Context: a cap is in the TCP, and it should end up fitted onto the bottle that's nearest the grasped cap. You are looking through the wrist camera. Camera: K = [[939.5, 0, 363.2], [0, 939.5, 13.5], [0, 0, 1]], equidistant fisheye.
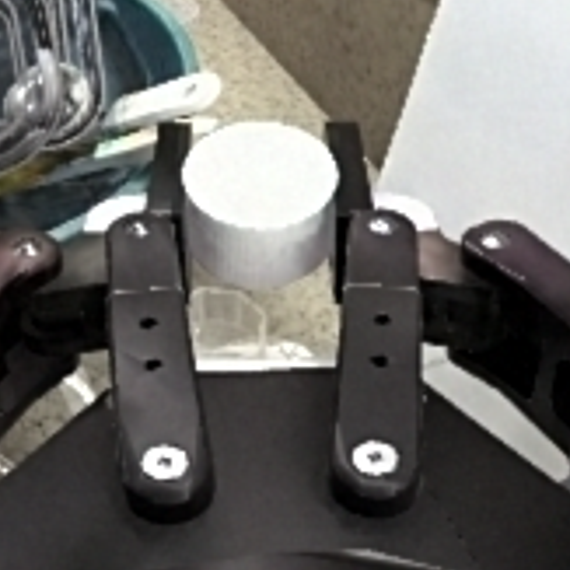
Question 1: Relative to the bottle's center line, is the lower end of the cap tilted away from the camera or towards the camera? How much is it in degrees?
1° away

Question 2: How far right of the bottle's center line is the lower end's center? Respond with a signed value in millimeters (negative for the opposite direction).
9

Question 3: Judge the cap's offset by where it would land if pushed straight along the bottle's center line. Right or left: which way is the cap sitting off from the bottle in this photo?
right
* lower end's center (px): (260, 231)
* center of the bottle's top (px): (215, 326)
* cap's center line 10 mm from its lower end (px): (260, 196)
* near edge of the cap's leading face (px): (260, 288)
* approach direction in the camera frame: [-0.10, 0.84, 0.53]
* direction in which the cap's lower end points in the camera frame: [-0.07, 0.83, 0.56]
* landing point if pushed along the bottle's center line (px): (255, 335)
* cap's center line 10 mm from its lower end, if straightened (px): (261, 195)
